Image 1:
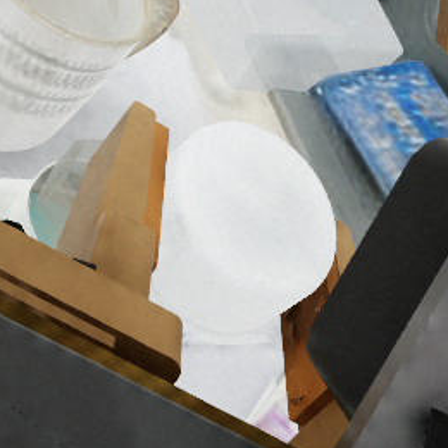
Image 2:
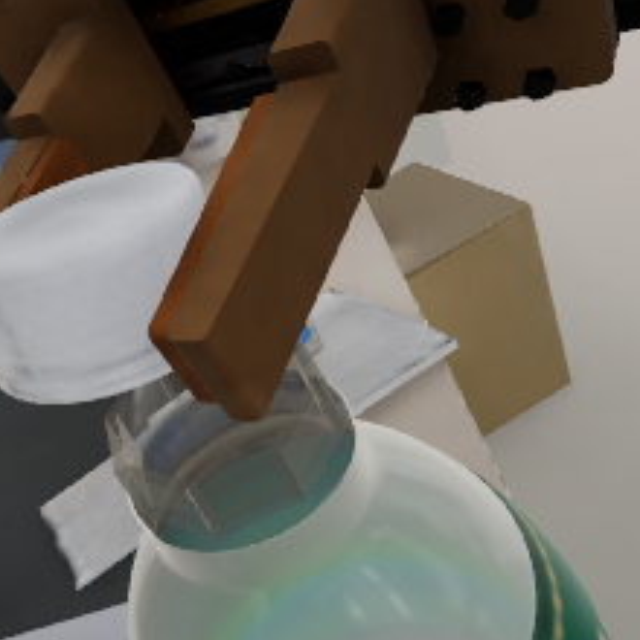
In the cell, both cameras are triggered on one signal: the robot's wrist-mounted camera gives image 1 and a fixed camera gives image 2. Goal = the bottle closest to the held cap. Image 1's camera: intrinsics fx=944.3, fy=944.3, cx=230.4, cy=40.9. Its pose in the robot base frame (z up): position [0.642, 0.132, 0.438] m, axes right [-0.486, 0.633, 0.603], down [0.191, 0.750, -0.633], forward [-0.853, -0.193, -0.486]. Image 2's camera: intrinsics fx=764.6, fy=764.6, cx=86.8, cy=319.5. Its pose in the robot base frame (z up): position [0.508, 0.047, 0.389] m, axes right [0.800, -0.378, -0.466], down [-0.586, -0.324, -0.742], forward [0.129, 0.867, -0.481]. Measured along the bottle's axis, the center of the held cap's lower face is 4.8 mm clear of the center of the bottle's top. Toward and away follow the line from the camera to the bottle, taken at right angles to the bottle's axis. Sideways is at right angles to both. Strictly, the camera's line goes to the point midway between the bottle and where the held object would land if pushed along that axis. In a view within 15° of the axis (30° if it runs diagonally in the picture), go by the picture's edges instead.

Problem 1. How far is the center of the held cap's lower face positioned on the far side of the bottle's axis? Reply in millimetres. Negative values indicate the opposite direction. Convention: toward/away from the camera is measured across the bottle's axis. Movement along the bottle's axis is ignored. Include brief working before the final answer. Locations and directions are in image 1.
Image 1: leading end at (205, 246), bottle at (126, 197)
Image 2: leading end at (114, 332), bottle at (206, 398)
Let g be the gap along the axis, d the offset away from image 1's camera, and s the offset downward in image 1
s ≈ 14.5 mm
In image 1 it looks 3.4 mm out along the axis: 0.76 g + 0.64 d - 0.04 s = 3.4
In image 2 it looks -5.7 mm across the axis (right is positive): -0.93 d - 0.36 s = -5.7
Solving: g = 4.8 mm, d = 0.5 mm
Final answer: 0.5

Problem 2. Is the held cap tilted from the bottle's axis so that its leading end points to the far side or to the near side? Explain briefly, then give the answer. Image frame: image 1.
Leading end at (205, 246)
10 mm back along its center line: (240, 220)
If it were straight, that would be at (244, 212)
The difference has a component of 7.6 px to the near side
At about 3.86 px/mm, that's 7.6 / 3.86 = 2.0 mm
Its rear end leans asin(2.0 / 10) = 12° that way, so its leading end points to the far side
Final answer: far side

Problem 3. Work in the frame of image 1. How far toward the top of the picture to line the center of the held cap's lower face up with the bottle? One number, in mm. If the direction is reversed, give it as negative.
14.5

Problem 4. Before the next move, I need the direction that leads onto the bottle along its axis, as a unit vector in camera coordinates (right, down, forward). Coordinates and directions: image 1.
[-0.60, 0.63, 0.49]

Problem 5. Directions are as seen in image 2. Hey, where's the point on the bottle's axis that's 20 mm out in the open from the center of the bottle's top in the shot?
(123, 250)

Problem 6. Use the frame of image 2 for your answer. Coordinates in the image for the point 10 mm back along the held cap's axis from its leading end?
(87, 257)

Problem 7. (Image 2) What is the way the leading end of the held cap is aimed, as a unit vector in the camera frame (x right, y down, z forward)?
[0.33, 0.86, 0.39]

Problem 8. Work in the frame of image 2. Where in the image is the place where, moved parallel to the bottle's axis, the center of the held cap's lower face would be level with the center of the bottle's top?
(132, 360)

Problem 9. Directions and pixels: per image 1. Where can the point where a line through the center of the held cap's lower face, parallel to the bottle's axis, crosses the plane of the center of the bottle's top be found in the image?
(188, 262)

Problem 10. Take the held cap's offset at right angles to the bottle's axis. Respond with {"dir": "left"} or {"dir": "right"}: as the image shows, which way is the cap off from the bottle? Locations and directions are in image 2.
{"dir": "left"}

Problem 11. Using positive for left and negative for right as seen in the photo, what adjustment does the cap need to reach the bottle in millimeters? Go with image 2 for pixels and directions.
-5.1 mm
